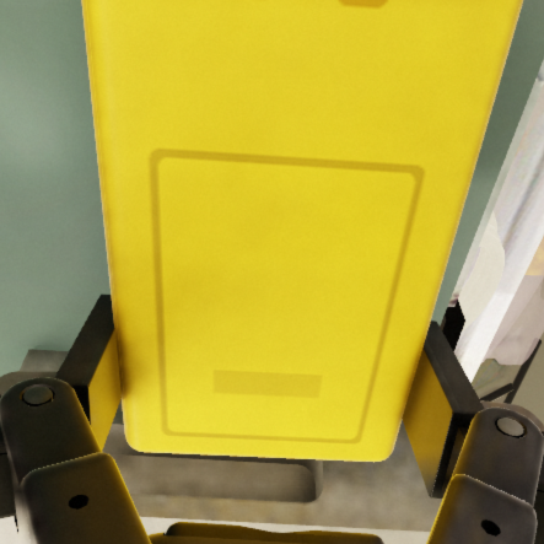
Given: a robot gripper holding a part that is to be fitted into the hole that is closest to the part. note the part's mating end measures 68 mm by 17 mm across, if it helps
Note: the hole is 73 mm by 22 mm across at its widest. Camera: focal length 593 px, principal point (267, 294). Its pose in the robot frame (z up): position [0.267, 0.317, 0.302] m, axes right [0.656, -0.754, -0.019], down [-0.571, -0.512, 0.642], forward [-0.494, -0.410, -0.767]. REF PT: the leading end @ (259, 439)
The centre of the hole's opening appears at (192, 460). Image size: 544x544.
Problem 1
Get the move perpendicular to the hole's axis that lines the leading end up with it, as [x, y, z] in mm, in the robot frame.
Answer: [-10.9, 14.4, -1.3]

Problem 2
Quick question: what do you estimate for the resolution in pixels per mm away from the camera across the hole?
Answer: 3.1

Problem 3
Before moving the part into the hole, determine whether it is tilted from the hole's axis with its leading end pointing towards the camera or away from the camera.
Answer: towards

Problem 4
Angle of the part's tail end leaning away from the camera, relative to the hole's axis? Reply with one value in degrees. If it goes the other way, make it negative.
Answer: 5

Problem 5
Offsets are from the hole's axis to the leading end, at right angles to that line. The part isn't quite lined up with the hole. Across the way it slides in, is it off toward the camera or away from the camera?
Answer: toward

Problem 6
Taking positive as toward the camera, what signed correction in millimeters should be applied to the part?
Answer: -2.0 mm

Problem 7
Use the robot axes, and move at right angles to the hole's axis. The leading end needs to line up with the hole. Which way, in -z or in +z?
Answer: -z

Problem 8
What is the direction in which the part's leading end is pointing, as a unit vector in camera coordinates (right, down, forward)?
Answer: [-0.07, 0.81, 0.58]

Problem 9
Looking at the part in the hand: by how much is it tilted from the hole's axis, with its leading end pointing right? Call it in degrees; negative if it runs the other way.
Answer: 0

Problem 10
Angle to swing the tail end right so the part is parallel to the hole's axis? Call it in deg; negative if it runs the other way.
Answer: 0

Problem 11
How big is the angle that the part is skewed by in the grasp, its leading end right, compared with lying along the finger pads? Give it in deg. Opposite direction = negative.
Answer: 1

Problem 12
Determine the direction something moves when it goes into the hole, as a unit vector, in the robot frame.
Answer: [-0.80, -0.60, 0.00]

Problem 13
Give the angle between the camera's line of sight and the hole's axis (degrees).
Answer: 34°

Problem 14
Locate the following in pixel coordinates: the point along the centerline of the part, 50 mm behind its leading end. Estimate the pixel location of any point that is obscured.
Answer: (274, 281)

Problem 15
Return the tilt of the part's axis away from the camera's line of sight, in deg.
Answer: 41°

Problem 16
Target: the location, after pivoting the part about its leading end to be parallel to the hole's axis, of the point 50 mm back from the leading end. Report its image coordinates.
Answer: (274, 293)

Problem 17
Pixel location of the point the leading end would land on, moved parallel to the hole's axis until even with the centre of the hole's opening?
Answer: (256, 468)
